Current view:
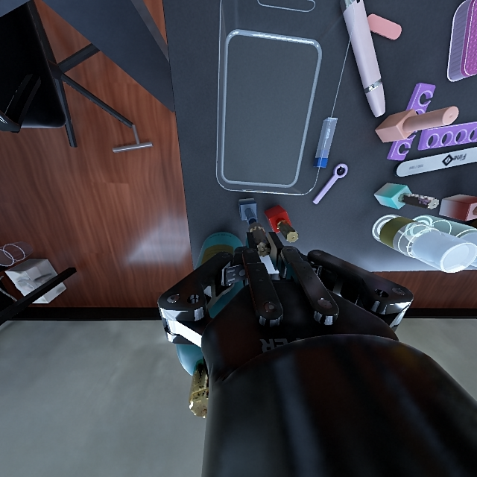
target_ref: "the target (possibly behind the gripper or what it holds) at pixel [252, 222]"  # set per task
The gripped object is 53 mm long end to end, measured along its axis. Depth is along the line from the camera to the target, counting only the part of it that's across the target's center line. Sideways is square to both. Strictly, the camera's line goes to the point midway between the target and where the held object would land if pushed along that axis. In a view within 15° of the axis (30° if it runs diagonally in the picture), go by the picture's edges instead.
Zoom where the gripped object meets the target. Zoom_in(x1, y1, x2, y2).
zoom_in(210, 170, 310, 270)
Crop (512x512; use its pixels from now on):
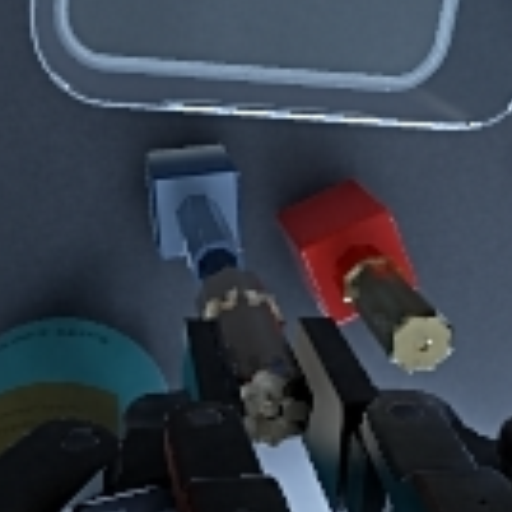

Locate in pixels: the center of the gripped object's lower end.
[231, 300]

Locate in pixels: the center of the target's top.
[217, 267]

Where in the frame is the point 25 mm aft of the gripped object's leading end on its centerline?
[247, 344]

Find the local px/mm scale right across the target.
4.1

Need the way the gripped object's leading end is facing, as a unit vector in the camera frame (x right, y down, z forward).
[-0.05, -0.42, 0.90]

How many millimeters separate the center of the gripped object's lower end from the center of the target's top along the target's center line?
Can't tell exactly from this far: roughly 3 to 26 mm. A closer look would help.

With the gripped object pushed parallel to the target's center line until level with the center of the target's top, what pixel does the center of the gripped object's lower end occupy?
[223, 279]

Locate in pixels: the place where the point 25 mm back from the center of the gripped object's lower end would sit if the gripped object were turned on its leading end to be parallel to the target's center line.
[247, 341]

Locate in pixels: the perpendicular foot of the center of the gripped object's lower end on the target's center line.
[225, 287]

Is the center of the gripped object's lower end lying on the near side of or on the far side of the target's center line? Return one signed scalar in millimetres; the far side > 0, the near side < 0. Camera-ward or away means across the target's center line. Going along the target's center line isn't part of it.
+3

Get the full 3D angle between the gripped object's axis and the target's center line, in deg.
2

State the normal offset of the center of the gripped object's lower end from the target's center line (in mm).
3
